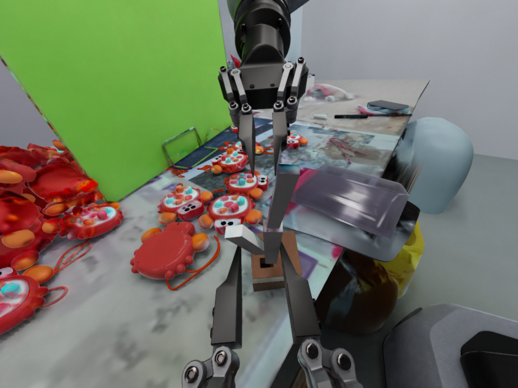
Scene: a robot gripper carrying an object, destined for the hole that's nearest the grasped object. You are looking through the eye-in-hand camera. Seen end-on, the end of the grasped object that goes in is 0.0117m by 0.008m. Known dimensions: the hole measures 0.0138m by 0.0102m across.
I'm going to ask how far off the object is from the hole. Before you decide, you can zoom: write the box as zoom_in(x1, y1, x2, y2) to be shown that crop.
zoom_in(220, 220, 320, 320)
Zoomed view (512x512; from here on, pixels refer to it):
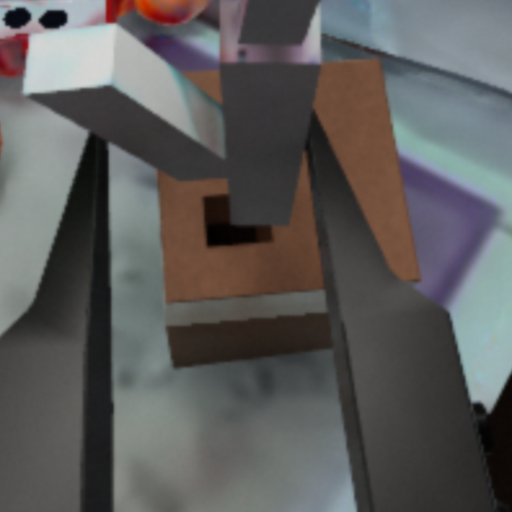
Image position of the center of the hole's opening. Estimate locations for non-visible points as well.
(237, 218)
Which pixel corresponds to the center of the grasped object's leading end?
(259, 203)
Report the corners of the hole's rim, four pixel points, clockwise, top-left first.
(202, 196), (267, 190), (273, 241), (206, 247)
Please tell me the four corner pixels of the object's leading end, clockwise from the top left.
(231, 181), (288, 183), (289, 226), (230, 225)
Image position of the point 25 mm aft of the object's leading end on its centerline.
(264, 173)
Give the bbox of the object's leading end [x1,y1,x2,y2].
[230, 181, 289, 226]
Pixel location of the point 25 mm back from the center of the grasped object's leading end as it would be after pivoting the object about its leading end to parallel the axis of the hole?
(272, 174)
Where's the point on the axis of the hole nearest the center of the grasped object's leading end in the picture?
(244, 200)
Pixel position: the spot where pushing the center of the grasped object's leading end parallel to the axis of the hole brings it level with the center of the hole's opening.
(252, 221)
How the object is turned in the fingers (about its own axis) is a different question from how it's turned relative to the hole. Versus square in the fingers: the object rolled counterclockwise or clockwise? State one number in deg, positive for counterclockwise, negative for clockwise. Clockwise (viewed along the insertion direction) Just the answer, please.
-6
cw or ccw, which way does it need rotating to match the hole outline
ccw
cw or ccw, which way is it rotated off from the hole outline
cw
